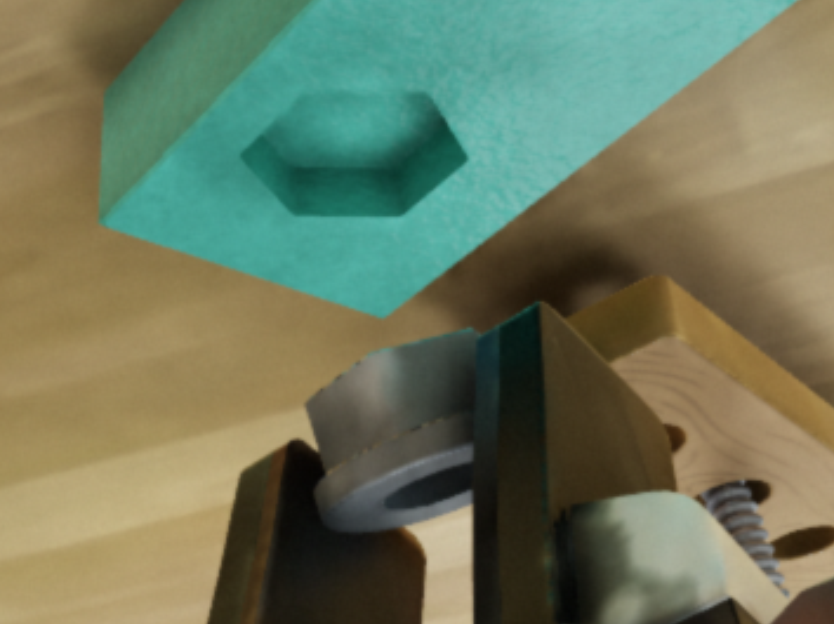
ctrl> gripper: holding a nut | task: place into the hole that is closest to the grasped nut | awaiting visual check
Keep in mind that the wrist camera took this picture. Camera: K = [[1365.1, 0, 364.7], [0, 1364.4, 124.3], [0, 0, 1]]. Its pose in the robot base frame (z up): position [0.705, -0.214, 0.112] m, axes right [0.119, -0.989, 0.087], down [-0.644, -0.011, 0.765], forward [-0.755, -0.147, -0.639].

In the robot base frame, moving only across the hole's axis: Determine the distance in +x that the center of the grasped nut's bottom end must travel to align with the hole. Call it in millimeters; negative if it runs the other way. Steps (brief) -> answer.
Move right ≈ -2.5 mm, along [0.19, -0.98, 0.00]
Move away from the camera ≈ -5.7 mm, along [-0.98, -0.19, 0.00]
x: -2.5 × 0.19 + -5.7 × -0.98 = 5.1 mm
=> +5.1
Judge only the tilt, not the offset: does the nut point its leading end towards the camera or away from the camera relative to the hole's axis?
Towards
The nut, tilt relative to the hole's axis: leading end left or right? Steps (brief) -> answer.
Leading end at (404, 375)
10 mm back along its center line: (436, 470)
If it were straight, that would be at (415, 467)
The difference has a component of 21.4 px right
At about 10.4 px/mm, that's 21.4 / 10.4 = 2.1 mm
Its rear end leans asin(2.1 / 10) = 12° that way, so its leading end points left
=> Left
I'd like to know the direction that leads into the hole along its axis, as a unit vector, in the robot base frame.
[0.00, 0.00, -1.00]
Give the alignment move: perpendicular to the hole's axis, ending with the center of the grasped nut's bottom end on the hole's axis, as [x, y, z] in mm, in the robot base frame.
[5.1, 3.5, 0.0]
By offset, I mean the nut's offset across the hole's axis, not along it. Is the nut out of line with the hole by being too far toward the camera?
No
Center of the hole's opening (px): (355, 157)
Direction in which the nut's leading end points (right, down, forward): [-0.30, -0.83, 0.48]
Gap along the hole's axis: 23.9 mm
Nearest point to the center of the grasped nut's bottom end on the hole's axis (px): (375, 349)
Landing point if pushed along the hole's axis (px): (381, 186)
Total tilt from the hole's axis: 16 deg
